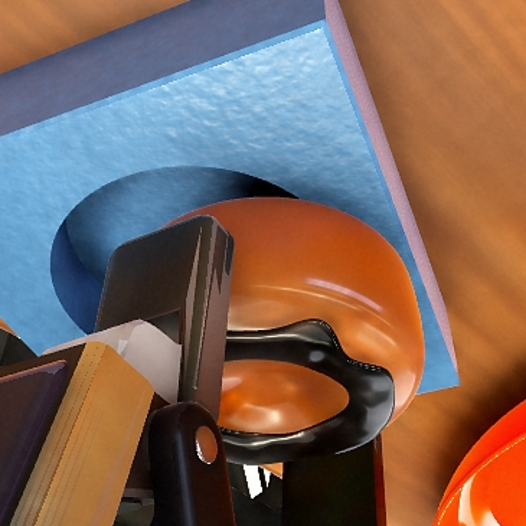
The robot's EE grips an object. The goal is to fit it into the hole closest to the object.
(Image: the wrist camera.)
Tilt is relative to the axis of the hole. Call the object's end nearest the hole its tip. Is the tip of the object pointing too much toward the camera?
Yes
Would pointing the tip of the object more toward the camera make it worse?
Yes
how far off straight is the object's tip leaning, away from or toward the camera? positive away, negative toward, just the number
-3.1°
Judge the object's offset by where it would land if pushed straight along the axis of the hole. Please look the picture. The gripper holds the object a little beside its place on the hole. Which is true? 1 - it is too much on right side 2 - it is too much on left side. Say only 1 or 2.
1
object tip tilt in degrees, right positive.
-1.6
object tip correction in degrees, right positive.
1.6
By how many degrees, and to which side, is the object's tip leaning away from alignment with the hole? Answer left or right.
1.6 degrees, left
